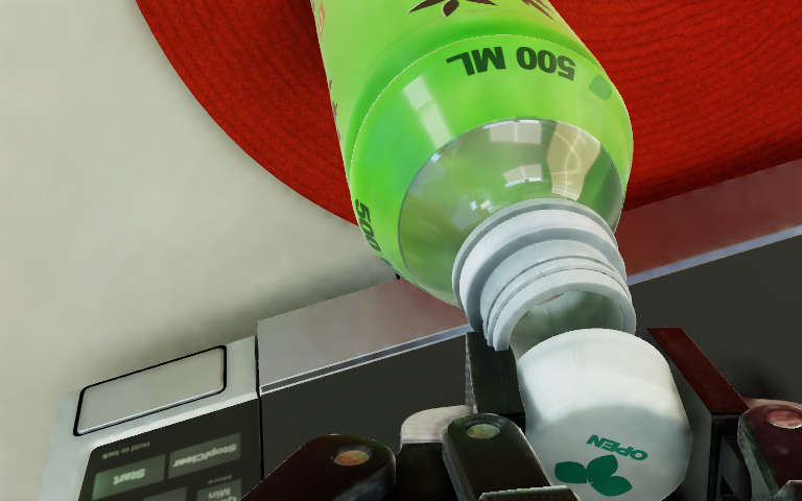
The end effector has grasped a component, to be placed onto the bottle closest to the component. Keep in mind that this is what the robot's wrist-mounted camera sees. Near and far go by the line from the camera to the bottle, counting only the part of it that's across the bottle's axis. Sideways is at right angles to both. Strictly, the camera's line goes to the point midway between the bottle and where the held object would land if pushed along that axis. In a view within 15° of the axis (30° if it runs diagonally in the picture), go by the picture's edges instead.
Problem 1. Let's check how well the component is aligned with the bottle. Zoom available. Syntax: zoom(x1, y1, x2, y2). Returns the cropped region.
zoom(400, 191, 710, 501)
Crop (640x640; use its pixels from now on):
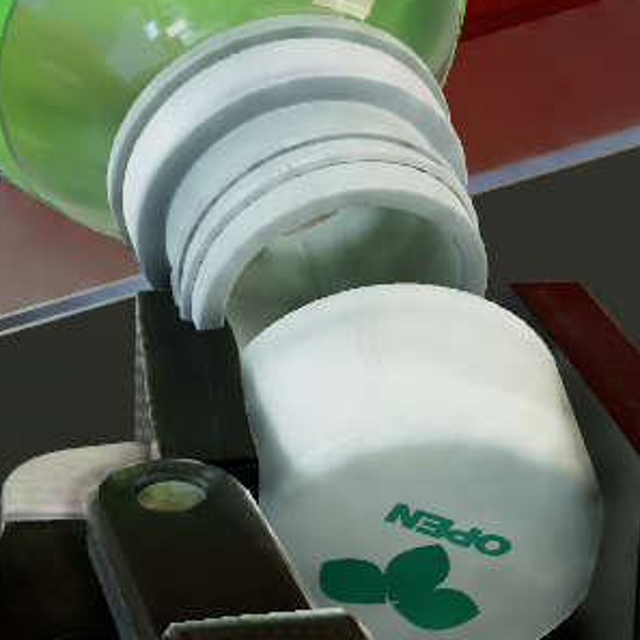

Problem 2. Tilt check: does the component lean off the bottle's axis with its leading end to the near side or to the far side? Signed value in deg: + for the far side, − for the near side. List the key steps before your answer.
If it were straight, the component would be seen about 49° from end-on
It's seen about 45° from end-on
Its tail end leans 49 - 45 = 4° to the near side, so its leading end points to the far side
Answer: +4

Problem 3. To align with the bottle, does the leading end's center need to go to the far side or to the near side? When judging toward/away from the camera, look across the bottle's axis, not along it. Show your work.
Leading end at (382, 410), bottle at (344, 305)
Gap along the axis ≈ 5.1 mm
Pushed straight on, it lands at (364, 369)
Its miss has a component of 66.5 px to the far side
Scale that way ≈ 8.08 px/mm
Offset = 66.5 / 8.08 = 8.2 mm
Answer: near side

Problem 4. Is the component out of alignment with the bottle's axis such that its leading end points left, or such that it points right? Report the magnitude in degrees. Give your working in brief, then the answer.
Leading end at (382, 410)
10 mm back along its center line: (403, 497)
If it were straight, that would be at (421, 497)
The difference has a component of 15.7 px left
At about 12.44 px/mm, that's 15.7 / 12.44 = 1.3 mm
Its tail end leans asin(1.3 / 10) = 7° that way, so its leading end points right
Answer: 7° right
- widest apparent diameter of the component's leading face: 354 px
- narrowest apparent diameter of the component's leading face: 250 px
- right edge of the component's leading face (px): (554, 357)
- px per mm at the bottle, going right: 11.9
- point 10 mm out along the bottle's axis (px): (381, 388)
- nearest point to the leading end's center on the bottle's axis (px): (362, 346)
